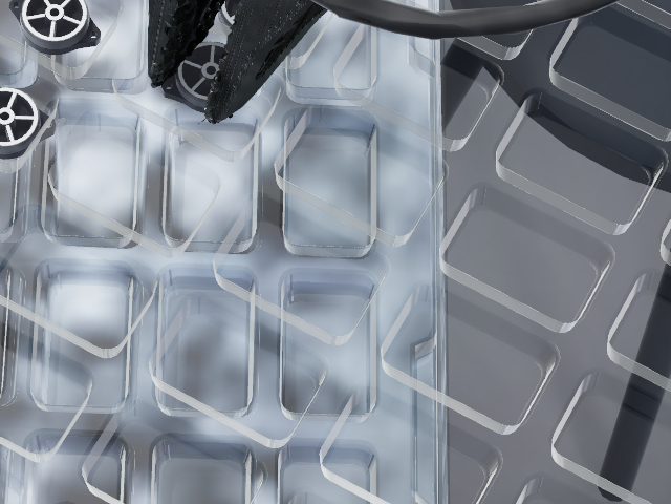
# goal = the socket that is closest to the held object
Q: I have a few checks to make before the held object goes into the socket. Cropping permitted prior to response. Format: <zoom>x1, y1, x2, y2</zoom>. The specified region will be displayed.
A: <zoom>20, 0, 350, 330</zoom>
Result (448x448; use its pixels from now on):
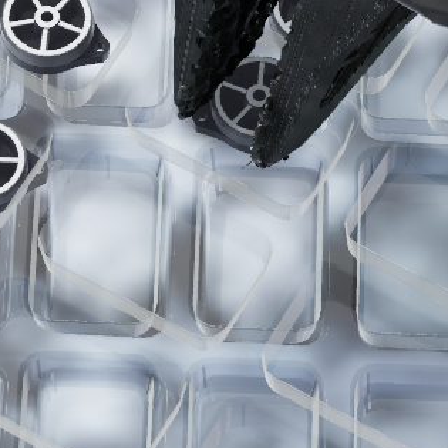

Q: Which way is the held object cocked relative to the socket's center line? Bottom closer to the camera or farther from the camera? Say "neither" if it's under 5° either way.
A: neither

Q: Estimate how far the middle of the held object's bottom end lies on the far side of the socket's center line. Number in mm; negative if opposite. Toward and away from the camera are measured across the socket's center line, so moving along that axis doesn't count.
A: -0.9

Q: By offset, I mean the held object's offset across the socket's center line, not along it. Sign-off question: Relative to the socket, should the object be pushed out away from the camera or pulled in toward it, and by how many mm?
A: Out away from the camera, 0.9 mm

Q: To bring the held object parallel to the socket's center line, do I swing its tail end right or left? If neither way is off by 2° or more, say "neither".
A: neither
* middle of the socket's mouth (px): (240, 113)
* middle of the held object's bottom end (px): (258, 111)
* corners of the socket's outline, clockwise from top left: (181, 16), (365, 110), (299, 212), (114, 116)
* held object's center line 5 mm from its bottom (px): (259, 99)
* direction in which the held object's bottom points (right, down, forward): [-0.06, 0.41, 0.91]
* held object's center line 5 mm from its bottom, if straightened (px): (259, 99)
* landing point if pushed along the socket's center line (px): (258, 118)
